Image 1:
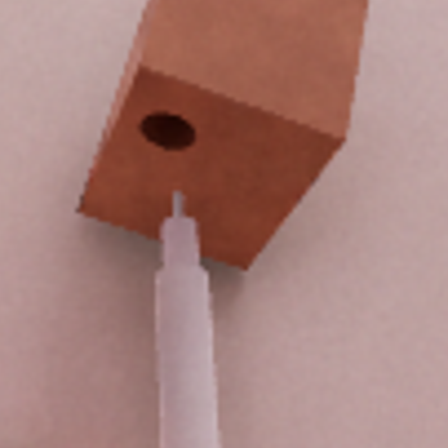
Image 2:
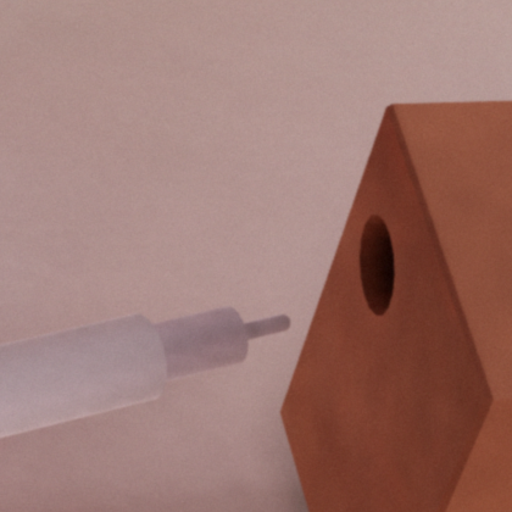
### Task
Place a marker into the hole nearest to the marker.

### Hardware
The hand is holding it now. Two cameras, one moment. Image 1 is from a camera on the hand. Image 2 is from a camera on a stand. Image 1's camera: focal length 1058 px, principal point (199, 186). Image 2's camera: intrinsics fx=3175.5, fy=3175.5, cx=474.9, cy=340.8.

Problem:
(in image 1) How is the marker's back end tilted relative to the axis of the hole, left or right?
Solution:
Right

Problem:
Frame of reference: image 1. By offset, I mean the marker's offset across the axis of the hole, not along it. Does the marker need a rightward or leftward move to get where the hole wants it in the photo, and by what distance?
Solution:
Leftward, 4.2 mm

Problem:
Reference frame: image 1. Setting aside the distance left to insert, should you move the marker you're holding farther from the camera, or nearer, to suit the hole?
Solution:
Nearer

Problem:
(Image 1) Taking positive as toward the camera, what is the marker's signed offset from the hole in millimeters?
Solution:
-2.8 mm

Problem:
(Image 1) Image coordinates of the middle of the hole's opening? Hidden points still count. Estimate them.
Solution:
(167, 131)

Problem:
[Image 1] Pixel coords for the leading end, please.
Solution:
(177, 192)

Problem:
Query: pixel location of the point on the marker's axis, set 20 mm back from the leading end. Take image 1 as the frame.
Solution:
(182, 300)

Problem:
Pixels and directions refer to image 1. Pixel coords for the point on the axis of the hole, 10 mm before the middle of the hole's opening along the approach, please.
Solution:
(154, 179)

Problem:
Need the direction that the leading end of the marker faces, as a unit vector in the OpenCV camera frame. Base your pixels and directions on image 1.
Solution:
[-0.05, -0.83, 0.55]

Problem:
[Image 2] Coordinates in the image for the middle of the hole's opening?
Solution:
(376, 265)

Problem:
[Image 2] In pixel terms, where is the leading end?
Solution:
(289, 321)

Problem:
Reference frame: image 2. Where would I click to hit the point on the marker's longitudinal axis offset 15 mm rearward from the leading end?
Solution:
(152, 354)

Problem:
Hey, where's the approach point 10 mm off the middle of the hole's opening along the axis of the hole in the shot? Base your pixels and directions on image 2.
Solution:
(278, 269)

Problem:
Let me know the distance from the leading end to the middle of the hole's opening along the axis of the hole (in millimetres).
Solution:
9.5

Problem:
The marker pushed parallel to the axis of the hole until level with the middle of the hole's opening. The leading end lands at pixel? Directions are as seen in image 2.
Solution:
(383, 316)

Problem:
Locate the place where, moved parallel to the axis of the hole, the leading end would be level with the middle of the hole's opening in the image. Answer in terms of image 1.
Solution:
(189, 147)

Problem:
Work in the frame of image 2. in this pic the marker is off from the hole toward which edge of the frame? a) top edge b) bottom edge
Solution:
b

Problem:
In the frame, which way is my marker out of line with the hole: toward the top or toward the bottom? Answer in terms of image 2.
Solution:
bottom
